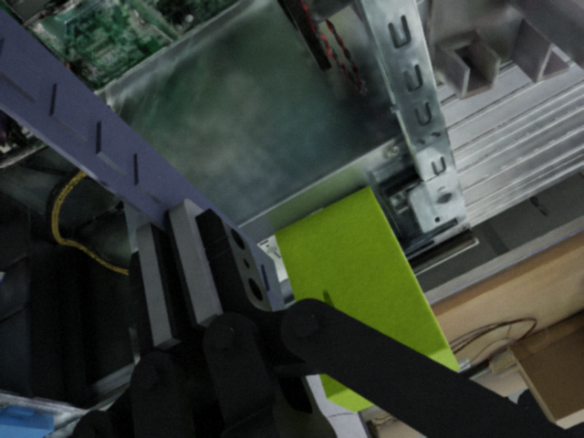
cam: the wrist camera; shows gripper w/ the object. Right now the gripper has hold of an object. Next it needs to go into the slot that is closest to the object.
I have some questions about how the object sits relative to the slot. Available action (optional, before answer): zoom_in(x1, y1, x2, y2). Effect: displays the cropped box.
zoom_in(120, 120, 430, 430)
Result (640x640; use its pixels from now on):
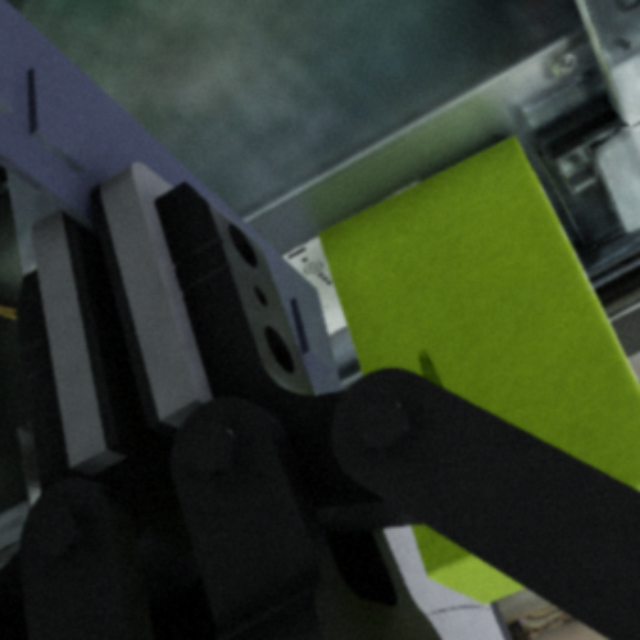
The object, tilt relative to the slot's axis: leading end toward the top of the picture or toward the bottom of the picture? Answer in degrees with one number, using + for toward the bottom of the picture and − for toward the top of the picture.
4
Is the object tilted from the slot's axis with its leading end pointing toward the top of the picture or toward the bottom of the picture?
Down
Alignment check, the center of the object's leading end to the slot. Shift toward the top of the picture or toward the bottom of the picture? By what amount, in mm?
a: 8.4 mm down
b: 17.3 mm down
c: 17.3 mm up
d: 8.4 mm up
a
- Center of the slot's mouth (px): (443, 415)
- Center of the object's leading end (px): (329, 352)
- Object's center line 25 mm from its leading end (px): (264, 296)
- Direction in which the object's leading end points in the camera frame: [0.43, 0.50, 0.75]
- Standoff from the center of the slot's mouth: 20.6 mm
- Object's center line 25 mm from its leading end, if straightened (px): (270, 303)
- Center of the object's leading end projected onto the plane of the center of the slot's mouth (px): (370, 385)
